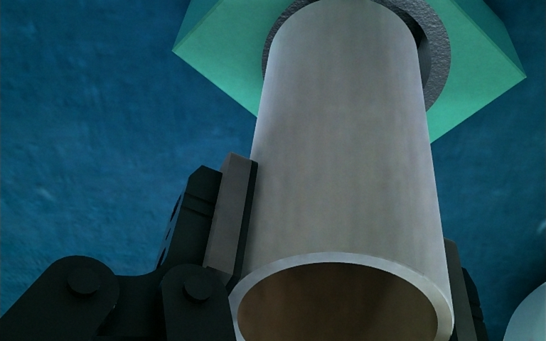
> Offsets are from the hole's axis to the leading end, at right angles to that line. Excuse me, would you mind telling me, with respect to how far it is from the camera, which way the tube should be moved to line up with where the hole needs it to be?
Farther from the camera
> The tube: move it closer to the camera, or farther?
Farther
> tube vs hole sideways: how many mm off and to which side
4.0 mm, left
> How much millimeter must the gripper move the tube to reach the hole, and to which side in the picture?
4.0 mm to the right
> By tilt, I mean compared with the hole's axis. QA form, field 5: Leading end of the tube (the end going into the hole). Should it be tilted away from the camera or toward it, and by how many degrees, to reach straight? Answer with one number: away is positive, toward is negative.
1.6°
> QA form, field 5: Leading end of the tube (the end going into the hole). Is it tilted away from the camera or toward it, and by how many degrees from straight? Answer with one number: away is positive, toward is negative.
-1.6°
